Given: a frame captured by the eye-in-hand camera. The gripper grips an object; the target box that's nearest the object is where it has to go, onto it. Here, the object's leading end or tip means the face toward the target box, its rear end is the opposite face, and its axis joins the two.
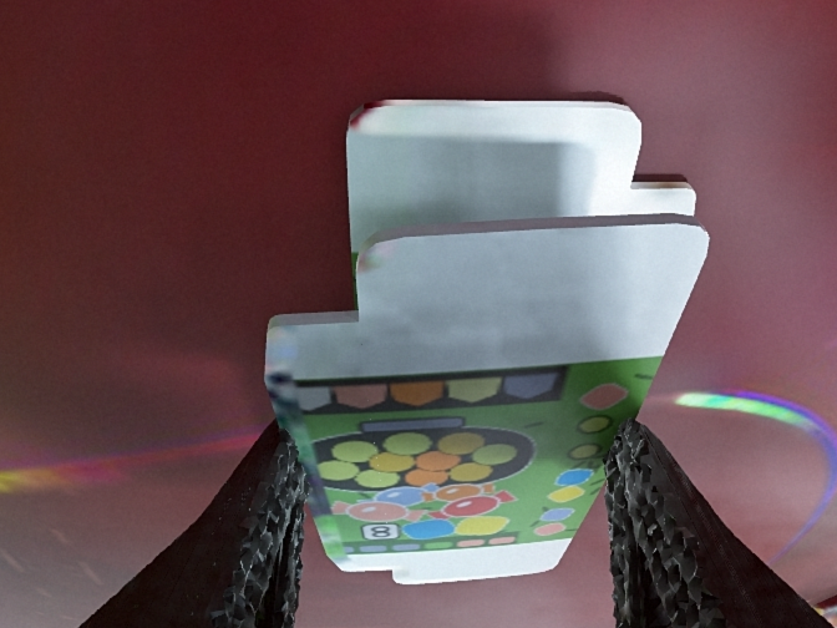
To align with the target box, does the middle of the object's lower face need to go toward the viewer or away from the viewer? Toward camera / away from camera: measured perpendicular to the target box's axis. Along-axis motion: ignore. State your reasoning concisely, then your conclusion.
Leading end at (460, 476), target box at (506, 390)
Gap along the axis ≈ 18.4 mm
Pushed straight on, it lands at (449, 402)
Its miss has a component of 2.6 px away from the viewer
Scale that way ≈ 2.77 px/mm
Offset = 2.6 / 2.77 = 0.9 mm
Answer: Toward

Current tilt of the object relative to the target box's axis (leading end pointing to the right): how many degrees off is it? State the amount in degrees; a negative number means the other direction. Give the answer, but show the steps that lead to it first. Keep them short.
Leading end at (460, 476)
10 mm back along its center line: (466, 523)
If it were straight, that would be at (466, 521)
The difference has a component of 0.6 px to the left
At about 5.37 px/mm, that's 0.6 / 5.37 = 0.1 mm
Its rear end leans asin(0.1 / 10) = 1° that way, so its leading end points to the right
Answer: 1

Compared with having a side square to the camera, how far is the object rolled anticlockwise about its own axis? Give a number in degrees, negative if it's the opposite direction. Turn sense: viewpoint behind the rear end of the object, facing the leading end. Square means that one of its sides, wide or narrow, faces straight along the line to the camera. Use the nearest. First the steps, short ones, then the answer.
Across its leading end, its midline runs from (303, 484) to (609, 460)
Square to the camera, that would run from (306, 491) to (612, 453)
So it's rolled about 6° clockwise
Answer: -6

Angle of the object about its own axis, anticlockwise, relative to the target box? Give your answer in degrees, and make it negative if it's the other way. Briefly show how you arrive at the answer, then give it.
Across its leading end, its midline runs from (303, 484) to (609, 460)
Matched to the target box, that would run from (303, 483) to (608, 461)
So it's rolled about 1° anticlockwise
Answer: 1

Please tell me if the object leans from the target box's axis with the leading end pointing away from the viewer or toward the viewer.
Toward

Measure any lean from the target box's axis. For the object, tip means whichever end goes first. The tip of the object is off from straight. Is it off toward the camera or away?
toward

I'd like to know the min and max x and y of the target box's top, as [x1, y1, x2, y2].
[345, 104, 696, 531]

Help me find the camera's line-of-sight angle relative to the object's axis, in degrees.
65

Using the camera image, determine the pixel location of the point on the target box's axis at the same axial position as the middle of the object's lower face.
(522, 463)
